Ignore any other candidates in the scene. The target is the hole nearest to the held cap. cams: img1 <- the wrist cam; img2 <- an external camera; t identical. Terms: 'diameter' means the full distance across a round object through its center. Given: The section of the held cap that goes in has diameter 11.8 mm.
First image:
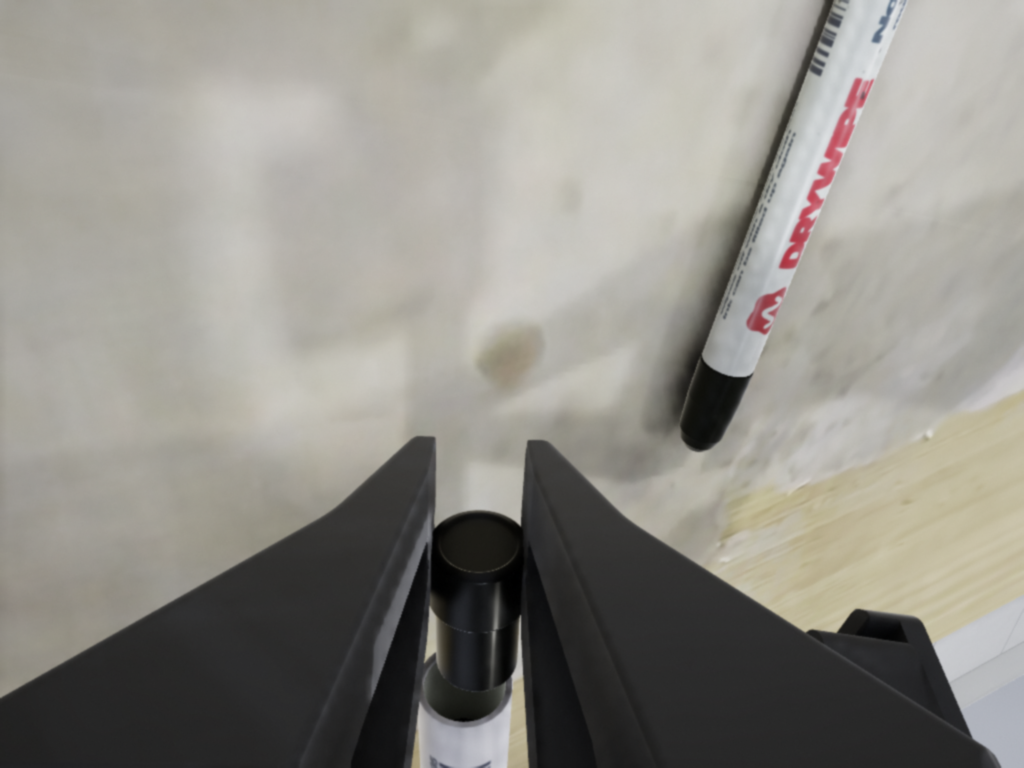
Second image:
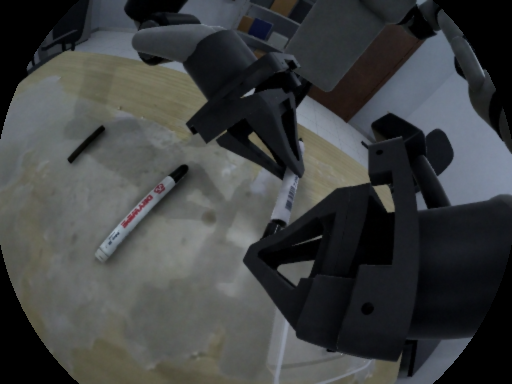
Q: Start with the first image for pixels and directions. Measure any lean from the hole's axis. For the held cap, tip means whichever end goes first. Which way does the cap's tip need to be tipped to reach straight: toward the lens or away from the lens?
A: Away from the lens, by 4°.
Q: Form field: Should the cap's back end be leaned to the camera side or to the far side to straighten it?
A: The back end should be leaned 4° to the camera side.
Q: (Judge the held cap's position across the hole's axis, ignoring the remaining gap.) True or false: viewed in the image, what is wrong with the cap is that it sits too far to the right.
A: True
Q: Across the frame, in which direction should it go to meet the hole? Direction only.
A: left
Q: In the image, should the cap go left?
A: Yes
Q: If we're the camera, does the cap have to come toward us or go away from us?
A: toward us
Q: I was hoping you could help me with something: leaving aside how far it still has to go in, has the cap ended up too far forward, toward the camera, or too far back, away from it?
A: back
